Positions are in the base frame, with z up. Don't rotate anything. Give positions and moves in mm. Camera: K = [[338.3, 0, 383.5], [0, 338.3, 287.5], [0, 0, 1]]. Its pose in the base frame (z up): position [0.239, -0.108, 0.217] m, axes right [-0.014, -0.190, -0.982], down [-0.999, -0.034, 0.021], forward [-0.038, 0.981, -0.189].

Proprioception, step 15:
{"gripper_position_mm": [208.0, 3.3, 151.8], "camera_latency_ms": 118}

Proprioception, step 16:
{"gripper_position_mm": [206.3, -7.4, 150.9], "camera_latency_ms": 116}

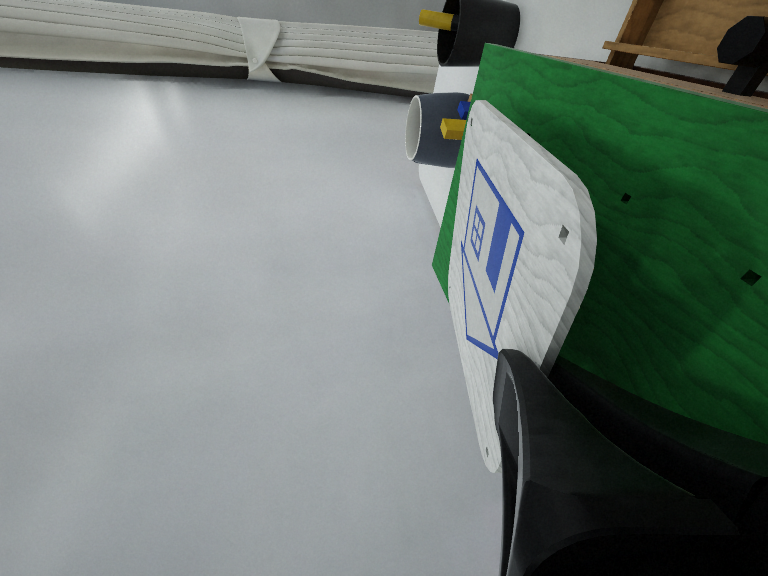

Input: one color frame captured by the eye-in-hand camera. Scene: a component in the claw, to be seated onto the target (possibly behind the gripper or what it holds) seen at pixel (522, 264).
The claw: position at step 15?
[208.0, 3.3, 151.8]
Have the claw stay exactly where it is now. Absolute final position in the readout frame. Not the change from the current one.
[206.3, -7.4, 150.9]
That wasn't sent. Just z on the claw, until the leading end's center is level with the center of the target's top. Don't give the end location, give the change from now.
[0.0, 0.0, -27.3]
